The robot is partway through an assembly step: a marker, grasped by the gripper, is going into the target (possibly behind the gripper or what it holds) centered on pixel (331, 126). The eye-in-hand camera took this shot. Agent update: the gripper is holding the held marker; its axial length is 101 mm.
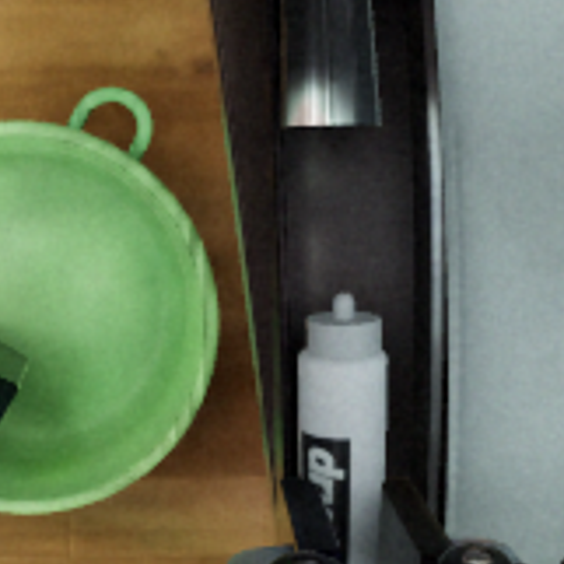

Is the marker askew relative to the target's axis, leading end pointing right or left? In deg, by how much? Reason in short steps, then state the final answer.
Leading end at [343, 292]
50 mm back along its center line: [342, 529]
If it were straight, that would be at [341, 530]
The difference has a component of 0.8 px right
At about 4.75 px/mm, that's 0.8 / 4.75 = 0.2 mm
Its tail end leans asin(0.2 / 50) = 0° that way
=> 0 degrees
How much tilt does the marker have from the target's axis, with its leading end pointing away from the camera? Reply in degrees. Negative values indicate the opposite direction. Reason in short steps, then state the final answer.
If it were straight, the marker would be seen about 99° from end-on
It's seen about 99° from end-on
Its tail end leans 99 - 99 = 0°
=> 0
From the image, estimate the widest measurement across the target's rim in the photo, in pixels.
83 px
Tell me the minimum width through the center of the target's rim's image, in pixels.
4 px
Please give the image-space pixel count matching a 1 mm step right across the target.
5.2
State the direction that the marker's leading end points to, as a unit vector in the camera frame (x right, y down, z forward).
[-0.05, -0.98, -0.21]
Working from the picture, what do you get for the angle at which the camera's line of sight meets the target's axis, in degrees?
87 degrees
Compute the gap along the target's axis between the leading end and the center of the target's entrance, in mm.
32.0 mm
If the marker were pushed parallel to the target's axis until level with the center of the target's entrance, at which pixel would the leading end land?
[339, 126]
